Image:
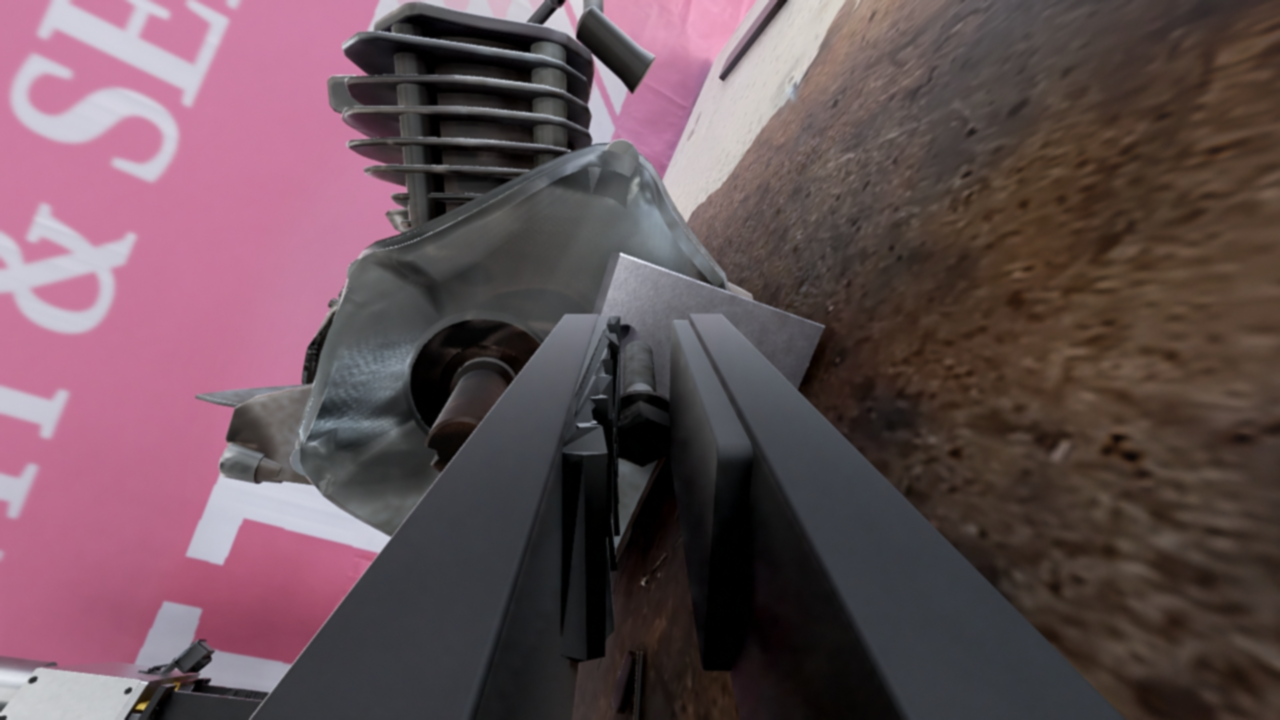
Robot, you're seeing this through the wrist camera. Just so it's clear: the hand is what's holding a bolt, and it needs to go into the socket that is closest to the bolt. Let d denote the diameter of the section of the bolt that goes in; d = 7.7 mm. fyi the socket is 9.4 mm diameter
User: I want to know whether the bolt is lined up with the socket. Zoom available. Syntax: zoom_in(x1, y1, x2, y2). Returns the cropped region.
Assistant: zoom_in(600, 300, 730, 430)
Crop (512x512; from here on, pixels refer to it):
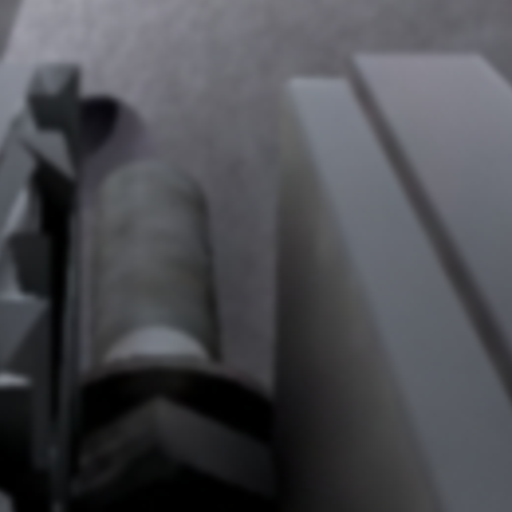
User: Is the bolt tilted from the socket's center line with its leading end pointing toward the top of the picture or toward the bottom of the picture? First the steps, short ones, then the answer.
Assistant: Leading end at [149, 211]
30 mm back along its center line: [160, 478]
If it were straight, that would be at [249, 350]
The difference has a component of 130.8 px toward the bottom of the picture
At about 18.2 px/mm, that's 130.8 / 18.2 = 7.2 mm
Its back end leans asin(7.2 / 30) = 14° that way, so its leading end points toward the top of the picture
Answer: up
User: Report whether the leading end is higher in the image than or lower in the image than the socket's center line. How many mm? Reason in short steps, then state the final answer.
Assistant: Leading end at [149, 211], socket at [95, 153]
Gap along the axis ≈ 20.9 mm
Pushed straight in, it lands at [106, 149]
Its miss has a component of 3.6 px toward the top of the picture
Scale that way ≈ 12.26 px/mm
Offset = 3.6 / 12.26 = 0.3 mm
Answer: higher, 0.3 mm
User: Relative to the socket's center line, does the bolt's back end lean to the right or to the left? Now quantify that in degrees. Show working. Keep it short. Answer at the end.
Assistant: Leading end at [149, 211]
30 mm back along its center line: [160, 478]
If it were straight, that would be at [249, 350]
The difference has a component of 82.6 px to the left
At about 19.02 px/mm, that's 82.6 / 19.02 = 4.3 mm
Its back end leans asin(4.3 / 30) = 8° that way, so its leading end points to the right
Answer: left, 8°
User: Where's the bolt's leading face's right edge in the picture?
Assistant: [207, 213]
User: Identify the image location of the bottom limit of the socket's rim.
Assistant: [96, 211]
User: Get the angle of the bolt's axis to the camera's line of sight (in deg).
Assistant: 28°
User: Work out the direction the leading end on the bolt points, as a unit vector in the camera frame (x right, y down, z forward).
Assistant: [-0.02, -0.48, 0.88]
